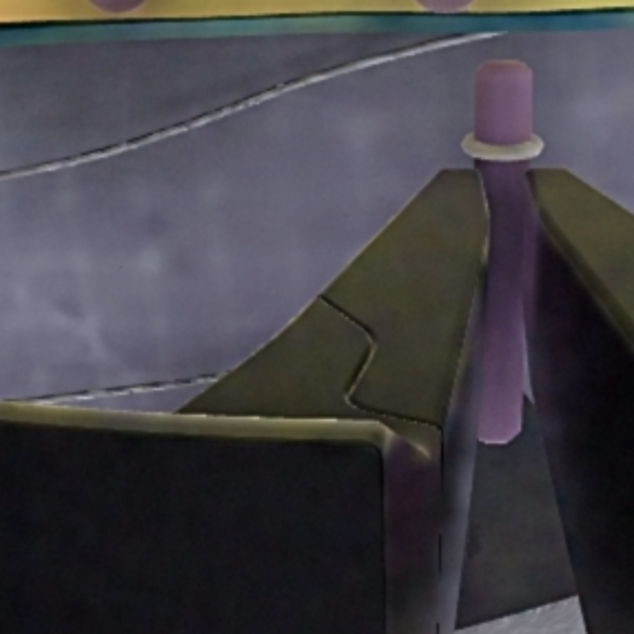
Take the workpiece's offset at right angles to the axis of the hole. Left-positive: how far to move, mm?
4.4 mm

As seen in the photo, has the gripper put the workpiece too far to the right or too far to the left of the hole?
It has put it too far to the right.

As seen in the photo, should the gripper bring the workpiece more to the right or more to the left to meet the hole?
It should bring it more to the left.

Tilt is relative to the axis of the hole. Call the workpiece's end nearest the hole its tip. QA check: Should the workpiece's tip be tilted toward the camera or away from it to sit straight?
The tip should be tilted 8° away from the camera.

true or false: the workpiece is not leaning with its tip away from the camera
true

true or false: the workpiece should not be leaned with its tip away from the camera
false

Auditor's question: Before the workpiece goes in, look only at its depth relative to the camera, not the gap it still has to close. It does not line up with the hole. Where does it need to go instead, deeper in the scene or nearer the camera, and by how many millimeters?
Deeper in the scene, 2.6 mm

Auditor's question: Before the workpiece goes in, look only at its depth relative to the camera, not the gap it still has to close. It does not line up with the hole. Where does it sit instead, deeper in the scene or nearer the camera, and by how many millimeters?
Nearer the camera, 2.6 mm
